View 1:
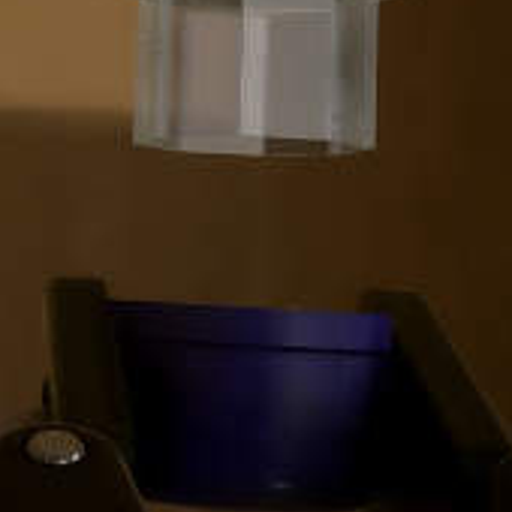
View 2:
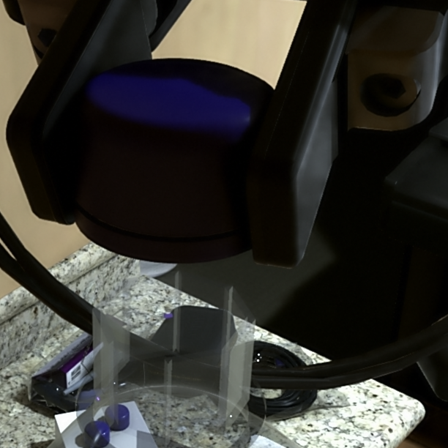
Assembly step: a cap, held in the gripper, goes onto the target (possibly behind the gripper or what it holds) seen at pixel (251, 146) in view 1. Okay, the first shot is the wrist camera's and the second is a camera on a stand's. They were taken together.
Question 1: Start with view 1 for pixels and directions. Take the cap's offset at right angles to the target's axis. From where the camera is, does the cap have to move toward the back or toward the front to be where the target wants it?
back
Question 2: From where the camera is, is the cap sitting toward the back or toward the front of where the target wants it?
front
